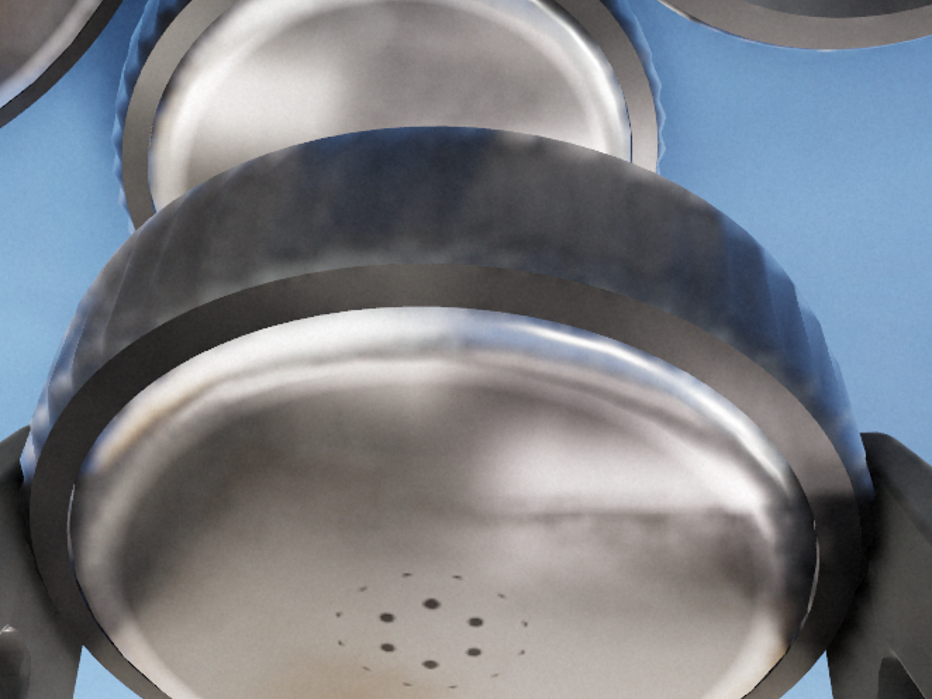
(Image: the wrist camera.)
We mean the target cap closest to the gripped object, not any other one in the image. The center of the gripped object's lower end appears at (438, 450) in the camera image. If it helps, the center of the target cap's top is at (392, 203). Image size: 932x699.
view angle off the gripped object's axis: 46.3°
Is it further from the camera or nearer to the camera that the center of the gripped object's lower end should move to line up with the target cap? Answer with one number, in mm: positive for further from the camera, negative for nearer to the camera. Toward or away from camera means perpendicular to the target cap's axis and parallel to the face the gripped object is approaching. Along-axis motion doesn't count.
0
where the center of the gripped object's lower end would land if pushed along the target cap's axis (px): (408, 199)
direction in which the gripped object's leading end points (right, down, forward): [0.08, -0.63, 0.77]
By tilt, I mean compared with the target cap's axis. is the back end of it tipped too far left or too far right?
left
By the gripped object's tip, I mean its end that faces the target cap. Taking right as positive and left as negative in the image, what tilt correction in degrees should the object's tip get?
-6.5°
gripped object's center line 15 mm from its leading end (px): (431, 617)
